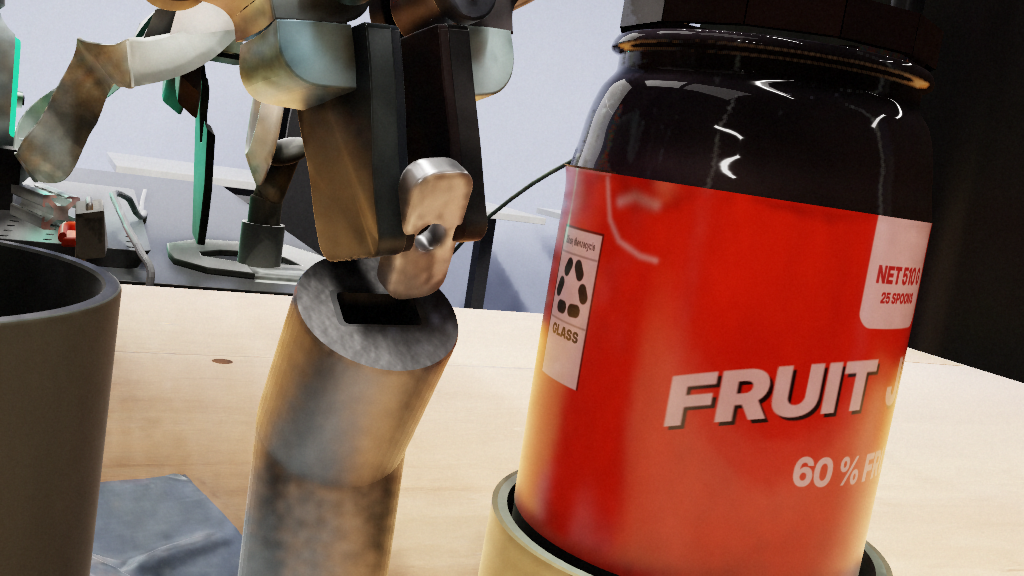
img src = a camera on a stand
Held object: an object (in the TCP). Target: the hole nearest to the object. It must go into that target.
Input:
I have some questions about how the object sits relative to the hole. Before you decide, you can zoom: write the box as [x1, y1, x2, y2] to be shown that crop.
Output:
[280, 120, 510, 350]
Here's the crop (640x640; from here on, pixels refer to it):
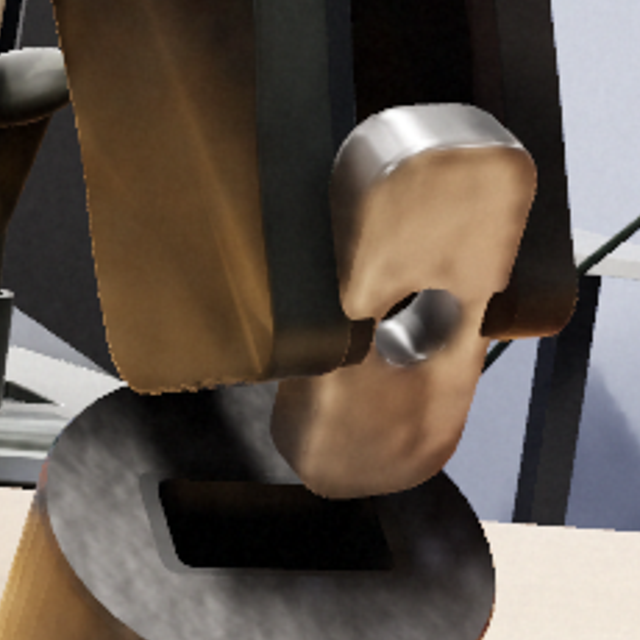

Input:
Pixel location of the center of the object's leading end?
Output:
(353, 475)

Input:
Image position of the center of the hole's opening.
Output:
(276, 525)

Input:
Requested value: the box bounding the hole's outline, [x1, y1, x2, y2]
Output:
[153, 478, 398, 571]

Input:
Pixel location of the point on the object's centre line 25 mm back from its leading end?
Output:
(449, 128)

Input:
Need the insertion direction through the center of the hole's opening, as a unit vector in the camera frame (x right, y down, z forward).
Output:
[-0.36, 0.72, 0.59]

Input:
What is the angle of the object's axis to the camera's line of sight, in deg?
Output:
56°

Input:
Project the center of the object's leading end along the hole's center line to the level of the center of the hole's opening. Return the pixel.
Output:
(342, 503)

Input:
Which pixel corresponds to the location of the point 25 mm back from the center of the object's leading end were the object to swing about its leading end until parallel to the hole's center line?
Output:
(482, 160)

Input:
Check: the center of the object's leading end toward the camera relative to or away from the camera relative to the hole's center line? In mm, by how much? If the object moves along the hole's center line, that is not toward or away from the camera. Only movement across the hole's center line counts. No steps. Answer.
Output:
away, 4 mm

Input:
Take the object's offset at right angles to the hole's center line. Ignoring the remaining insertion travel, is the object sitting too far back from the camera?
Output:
Yes.

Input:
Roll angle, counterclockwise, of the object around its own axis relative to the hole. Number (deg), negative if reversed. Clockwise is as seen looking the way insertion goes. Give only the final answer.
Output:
12

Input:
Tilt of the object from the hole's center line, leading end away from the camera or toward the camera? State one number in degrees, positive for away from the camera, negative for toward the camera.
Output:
-5

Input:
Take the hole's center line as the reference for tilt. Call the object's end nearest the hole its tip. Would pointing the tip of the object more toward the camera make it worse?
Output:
Yes

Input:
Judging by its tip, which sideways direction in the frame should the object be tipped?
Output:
Left

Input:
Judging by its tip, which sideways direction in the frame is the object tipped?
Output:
Right

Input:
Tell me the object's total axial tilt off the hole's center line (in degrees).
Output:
8°
